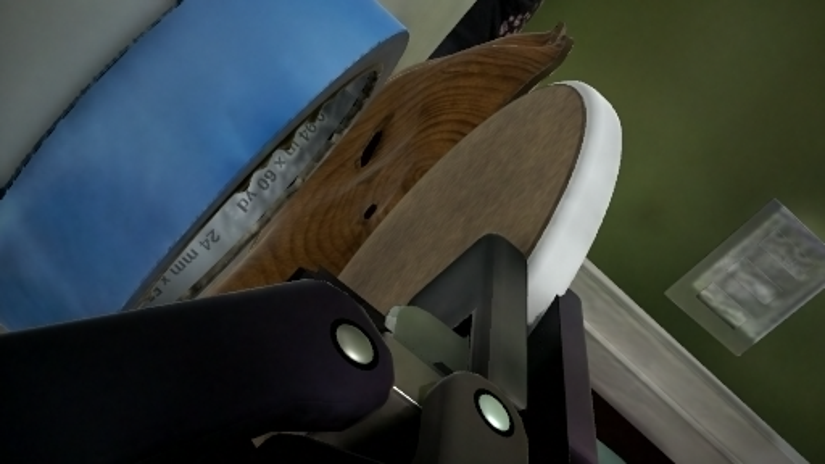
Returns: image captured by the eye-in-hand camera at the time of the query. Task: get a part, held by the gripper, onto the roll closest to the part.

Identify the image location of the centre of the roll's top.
(254, 210)
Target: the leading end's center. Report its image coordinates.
(400, 278)
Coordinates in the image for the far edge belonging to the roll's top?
(272, 220)
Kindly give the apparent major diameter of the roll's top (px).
489 px
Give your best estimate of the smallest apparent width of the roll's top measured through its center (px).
55 px
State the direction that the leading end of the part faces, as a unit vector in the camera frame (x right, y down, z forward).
[-0.75, -0.61, -0.24]
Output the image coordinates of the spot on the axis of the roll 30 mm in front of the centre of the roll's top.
(363, 309)
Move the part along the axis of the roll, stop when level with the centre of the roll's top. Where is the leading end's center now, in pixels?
(284, 173)
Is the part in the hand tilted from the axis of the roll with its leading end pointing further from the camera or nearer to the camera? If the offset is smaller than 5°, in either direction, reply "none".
Nearer
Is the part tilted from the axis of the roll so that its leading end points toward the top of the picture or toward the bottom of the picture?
Down
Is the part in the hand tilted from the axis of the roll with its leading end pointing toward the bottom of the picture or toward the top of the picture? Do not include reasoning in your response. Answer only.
Down
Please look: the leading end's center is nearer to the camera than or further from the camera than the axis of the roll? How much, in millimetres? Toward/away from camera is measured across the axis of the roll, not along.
Unclear from this view: probably between 14.0 mm nearer and 2.0 mm nearer. A closer look or another angle would help.
